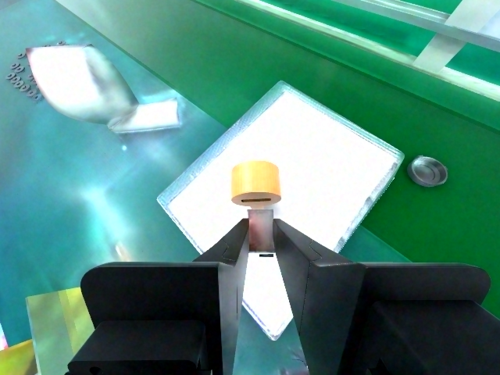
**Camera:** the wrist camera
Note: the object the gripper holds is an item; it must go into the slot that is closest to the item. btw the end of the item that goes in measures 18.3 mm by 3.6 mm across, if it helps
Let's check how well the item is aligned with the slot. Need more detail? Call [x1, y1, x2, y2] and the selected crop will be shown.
[220, 190, 320, 290]
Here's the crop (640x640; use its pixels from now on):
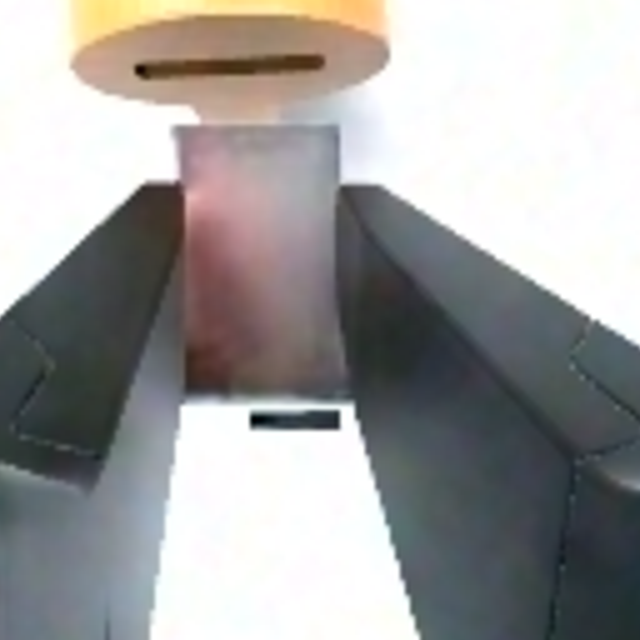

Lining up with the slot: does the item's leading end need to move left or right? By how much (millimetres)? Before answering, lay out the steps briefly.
Leading end at (253,125), slot at (229,67)
Gap along the axis ≈ 6.7 mm
Pushed straight in, it lands at (251,66)
Its miss has a component of 21.6 px right
Scale that way ≈ 8.98 px/mm
Offset = 21.6 / 8.98 = 2.4 mm
Answer: 2.4 mm left

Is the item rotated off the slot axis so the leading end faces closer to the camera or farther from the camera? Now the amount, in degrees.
3° farther

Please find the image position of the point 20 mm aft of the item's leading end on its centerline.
(258,315)

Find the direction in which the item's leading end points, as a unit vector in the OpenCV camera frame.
[0.00, -0.91, 0.41]

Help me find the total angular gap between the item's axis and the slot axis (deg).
3
